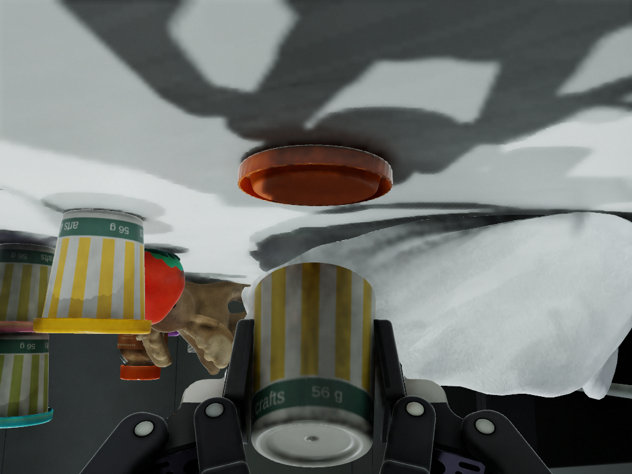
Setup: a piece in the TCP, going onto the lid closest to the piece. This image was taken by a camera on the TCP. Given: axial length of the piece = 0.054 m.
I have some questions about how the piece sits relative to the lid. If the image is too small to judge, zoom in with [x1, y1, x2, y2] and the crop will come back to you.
[150, 84, 540, 474]
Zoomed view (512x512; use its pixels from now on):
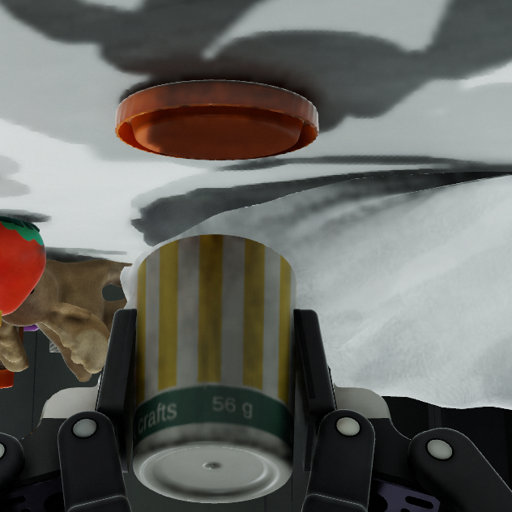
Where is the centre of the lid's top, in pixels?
[216, 141]
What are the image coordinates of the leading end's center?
[215, 286]
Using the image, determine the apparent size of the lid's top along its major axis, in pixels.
165 px
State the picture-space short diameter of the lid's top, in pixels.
44 px
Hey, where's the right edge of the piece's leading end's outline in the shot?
[296, 287]
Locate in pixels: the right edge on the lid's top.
[299, 142]
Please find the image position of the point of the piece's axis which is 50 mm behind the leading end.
[212, 457]
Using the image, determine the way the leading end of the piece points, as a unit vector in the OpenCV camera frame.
[0.01, -0.72, 0.69]
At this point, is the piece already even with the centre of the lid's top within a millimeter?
No
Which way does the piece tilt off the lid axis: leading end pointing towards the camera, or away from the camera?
Away
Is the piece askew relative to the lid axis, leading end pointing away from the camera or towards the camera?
Away
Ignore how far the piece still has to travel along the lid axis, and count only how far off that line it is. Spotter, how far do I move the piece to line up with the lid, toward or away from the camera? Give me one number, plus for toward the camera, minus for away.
+28.3 mm
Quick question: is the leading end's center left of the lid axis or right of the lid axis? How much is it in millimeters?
Right, 0.2 mm
